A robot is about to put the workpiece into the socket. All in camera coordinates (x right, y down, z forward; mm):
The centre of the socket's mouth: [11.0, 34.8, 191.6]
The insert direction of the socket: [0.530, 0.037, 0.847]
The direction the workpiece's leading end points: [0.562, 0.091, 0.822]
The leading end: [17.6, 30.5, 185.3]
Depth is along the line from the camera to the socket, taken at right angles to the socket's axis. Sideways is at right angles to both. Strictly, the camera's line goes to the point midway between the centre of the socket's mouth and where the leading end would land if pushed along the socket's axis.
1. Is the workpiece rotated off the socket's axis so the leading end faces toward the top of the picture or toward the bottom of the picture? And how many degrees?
Down, 4 degrees

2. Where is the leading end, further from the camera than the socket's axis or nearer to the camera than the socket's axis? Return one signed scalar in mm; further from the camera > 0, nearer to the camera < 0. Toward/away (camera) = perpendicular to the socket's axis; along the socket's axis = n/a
-9.8

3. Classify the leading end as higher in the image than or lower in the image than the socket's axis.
Higher

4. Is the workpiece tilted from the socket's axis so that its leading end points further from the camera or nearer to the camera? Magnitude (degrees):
Nearer, 1 degree
